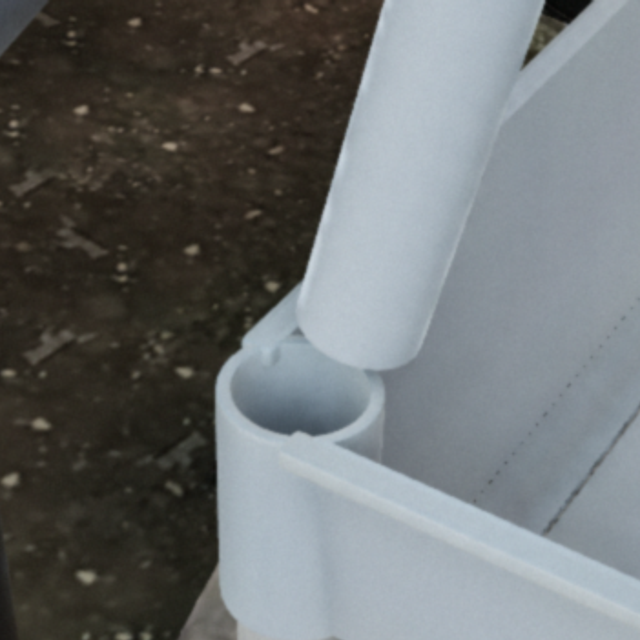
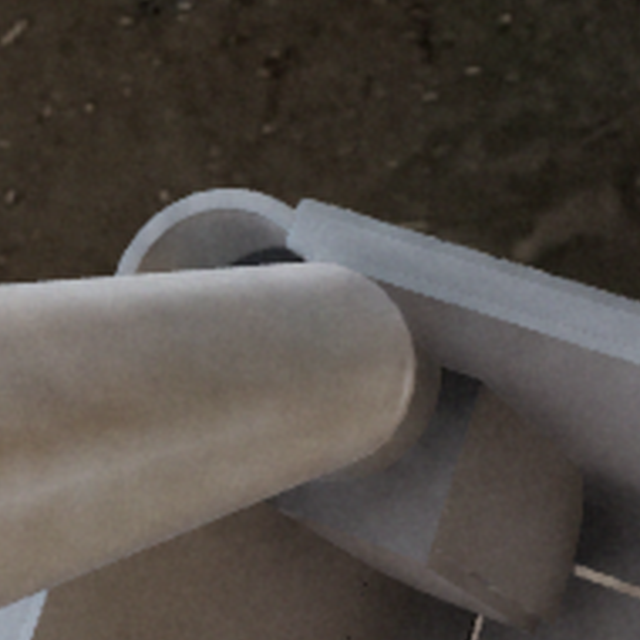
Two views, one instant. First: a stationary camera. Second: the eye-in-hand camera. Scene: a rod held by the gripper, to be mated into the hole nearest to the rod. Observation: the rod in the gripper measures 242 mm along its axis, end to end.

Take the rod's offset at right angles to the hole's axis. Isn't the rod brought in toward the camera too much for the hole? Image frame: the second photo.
Yes
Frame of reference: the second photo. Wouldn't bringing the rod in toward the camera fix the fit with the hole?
No
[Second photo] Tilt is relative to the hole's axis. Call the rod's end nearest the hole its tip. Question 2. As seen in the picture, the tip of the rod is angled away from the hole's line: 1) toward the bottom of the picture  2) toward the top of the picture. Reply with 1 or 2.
2
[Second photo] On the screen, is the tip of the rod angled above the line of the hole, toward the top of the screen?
Yes
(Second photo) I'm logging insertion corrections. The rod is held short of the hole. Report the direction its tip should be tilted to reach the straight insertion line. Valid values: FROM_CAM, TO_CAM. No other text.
TO_CAM
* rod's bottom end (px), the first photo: (358,327)
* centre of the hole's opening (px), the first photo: (301,388)
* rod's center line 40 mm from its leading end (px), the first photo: (462,5)
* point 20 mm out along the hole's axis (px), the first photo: (304,236)
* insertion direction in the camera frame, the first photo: [-0.11, 0.64, 0.76]
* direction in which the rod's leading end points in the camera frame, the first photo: [-0.31, 0.62, 0.72]
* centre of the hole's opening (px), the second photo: (221,309)
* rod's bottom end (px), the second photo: (318,363)
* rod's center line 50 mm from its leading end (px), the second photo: (87,418)
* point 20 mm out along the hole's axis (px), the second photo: (124,259)
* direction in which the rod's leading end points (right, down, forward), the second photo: [0.33, 0.18, 0.93]
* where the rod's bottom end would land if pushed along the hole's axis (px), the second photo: (330,369)
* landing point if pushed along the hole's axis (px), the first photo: (357,347)
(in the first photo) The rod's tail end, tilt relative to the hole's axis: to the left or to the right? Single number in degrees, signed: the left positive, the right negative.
-11.9
